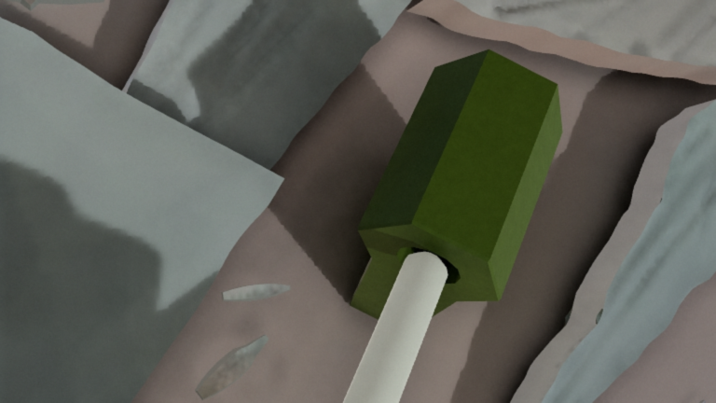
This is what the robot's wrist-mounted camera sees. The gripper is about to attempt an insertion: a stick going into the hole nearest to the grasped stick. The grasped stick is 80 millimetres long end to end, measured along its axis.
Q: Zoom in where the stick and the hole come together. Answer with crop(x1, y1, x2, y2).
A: crop(290, 103, 590, 403)
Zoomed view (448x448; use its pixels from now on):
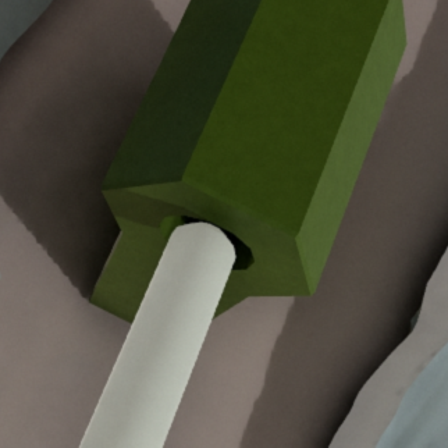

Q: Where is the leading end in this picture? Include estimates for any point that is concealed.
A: (207, 234)

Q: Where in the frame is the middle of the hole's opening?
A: (206, 243)

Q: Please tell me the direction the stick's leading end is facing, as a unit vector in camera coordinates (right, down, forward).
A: [0.37, -0.72, 0.59]

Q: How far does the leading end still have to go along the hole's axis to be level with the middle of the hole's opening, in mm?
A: 1 mm

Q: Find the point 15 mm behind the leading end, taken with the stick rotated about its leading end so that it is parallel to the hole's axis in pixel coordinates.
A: (152, 364)

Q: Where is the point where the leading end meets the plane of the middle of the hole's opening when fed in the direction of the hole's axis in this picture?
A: (209, 230)

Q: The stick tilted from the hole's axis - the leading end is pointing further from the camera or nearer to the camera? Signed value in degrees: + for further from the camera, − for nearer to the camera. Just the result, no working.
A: +10

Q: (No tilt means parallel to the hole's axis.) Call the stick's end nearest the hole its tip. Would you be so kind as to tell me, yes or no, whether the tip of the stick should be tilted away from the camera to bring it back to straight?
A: No
